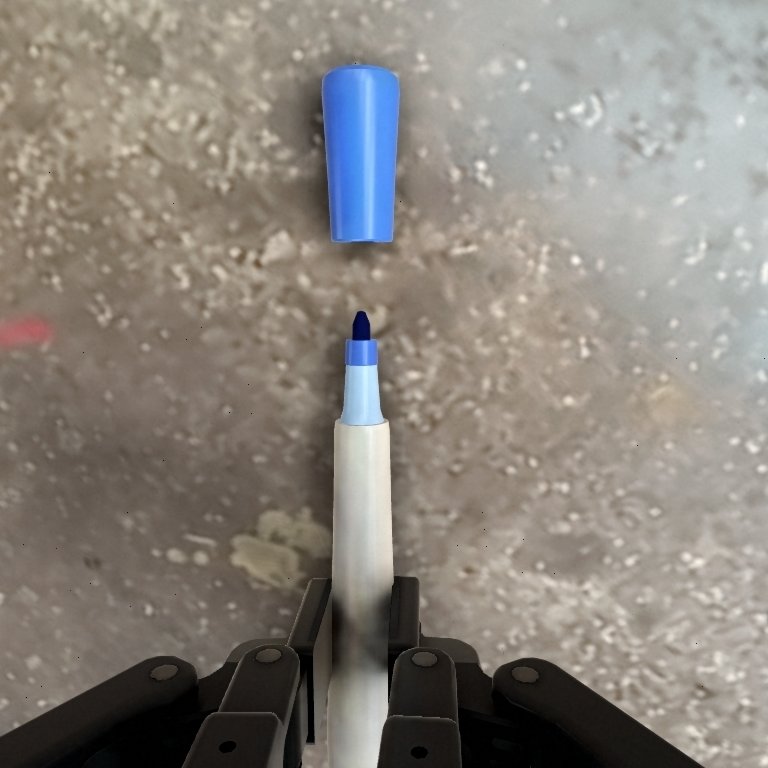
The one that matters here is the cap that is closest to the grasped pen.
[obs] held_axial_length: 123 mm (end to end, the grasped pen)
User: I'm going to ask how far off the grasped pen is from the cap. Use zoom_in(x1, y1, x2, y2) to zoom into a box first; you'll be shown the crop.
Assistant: zoom_in(260, 200, 470, 410)
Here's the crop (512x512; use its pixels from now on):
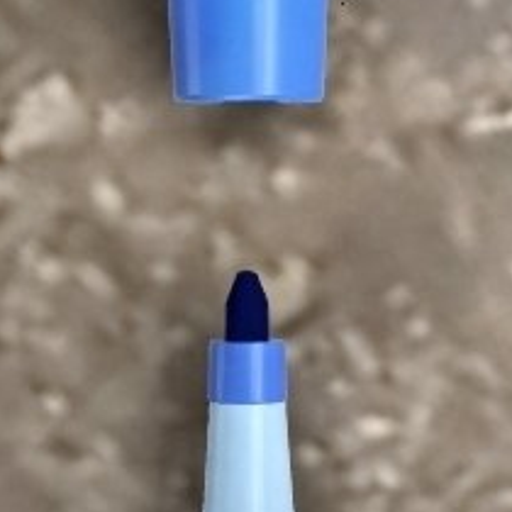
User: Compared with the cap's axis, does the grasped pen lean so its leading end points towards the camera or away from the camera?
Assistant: away
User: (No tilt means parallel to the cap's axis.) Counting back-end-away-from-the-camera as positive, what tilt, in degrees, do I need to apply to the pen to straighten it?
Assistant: 5 degrees
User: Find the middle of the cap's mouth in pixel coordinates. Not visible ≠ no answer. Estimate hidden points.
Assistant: [248, 102]
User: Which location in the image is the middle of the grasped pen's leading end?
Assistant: [246, 269]
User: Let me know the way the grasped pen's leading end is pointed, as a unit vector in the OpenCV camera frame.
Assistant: [0.00, -0.99, -0.13]
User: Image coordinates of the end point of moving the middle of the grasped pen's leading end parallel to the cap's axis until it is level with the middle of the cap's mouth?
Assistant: [245, 101]
